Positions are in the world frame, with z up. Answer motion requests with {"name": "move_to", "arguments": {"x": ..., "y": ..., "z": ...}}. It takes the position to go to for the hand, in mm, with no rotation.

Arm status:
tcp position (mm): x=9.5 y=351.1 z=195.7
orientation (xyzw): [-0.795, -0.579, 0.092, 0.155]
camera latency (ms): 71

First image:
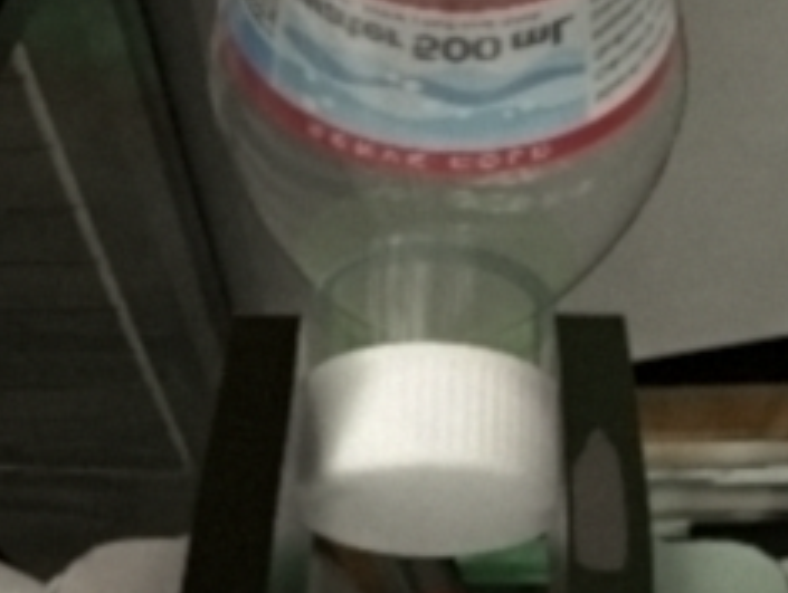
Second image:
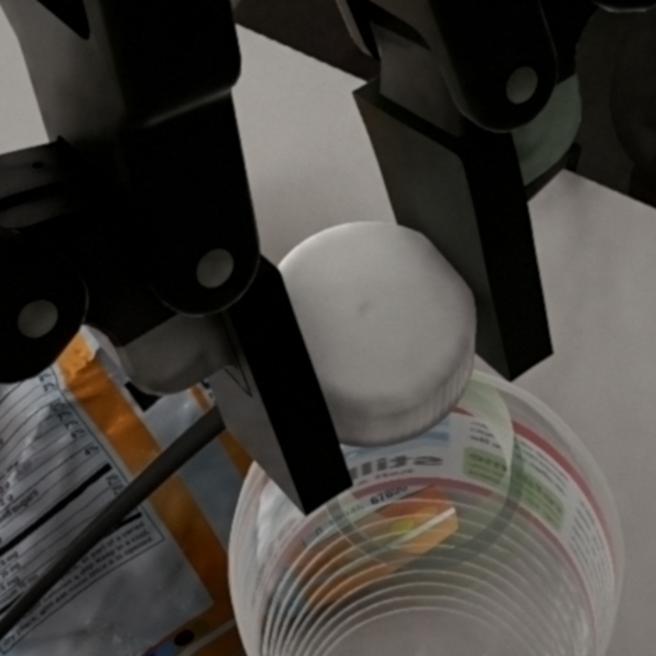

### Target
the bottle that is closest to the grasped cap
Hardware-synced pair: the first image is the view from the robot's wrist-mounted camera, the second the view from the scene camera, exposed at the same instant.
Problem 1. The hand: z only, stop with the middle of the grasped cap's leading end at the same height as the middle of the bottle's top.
{"name": "move_to", "arguments": {"x": 9.5, "y": 351.1, "z": 178.7}}
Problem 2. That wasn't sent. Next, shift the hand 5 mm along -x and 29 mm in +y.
{"name": "move_to", "arguments": {"x": 4.5, "y": 380.1, "z": 195.7}}
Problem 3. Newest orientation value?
[-0.795, -0.579, 0.092, 0.155]
